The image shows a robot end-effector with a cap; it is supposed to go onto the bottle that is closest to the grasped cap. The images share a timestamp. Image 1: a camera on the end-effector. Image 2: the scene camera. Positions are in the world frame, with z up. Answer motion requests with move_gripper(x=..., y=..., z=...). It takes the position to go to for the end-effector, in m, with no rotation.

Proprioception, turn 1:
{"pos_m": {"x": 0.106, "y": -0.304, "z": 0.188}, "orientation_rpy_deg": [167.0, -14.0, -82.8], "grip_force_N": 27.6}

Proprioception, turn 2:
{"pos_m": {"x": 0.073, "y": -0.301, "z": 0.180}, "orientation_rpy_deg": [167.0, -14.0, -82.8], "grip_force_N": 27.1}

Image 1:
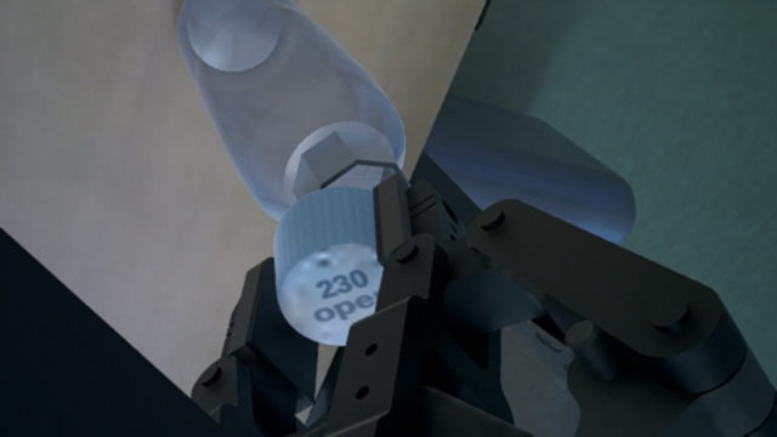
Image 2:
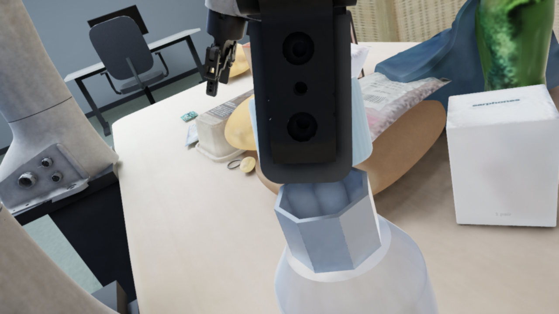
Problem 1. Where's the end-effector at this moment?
{"x": 0.073, "y": -0.301, "z": 0.180}
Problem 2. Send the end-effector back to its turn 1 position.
move_gripper(x=0.106, y=-0.304, z=0.188)
